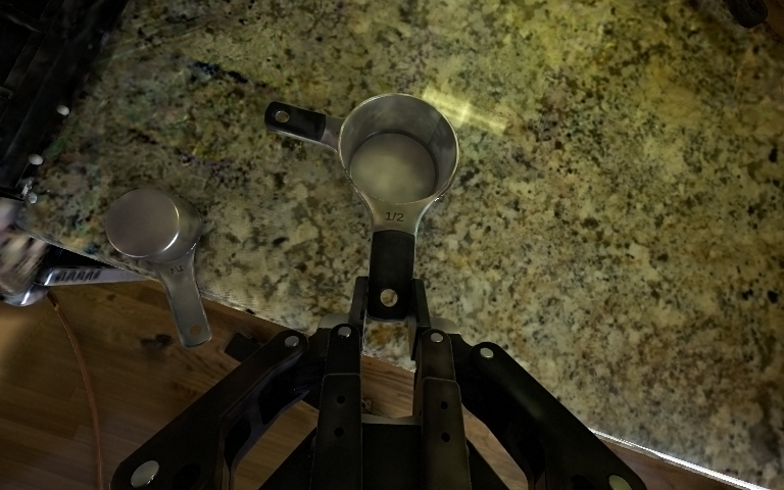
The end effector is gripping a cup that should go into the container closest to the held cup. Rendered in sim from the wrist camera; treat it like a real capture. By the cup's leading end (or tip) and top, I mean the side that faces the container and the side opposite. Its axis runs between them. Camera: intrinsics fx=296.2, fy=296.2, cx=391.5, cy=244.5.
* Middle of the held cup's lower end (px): [393, 172]
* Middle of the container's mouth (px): [405, 151]
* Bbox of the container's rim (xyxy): [349, 98, 459, 205]
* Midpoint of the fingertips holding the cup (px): [388, 292]
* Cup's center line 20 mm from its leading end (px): [396, 158]
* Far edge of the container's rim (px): [420, 101]
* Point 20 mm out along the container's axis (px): [408, 140]
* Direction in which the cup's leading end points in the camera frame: [-0.10, 0.19, 0.98]
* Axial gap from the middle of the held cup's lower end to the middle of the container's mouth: 13.6 mm
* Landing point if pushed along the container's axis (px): [391, 178]
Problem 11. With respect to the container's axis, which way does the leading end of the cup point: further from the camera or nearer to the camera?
Nearer
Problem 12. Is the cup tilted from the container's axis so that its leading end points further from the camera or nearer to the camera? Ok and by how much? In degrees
6 degrees nearer
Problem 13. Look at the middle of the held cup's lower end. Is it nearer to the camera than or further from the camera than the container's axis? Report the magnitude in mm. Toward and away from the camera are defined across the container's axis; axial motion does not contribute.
22.8 mm nearer
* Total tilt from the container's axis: 6 degrees
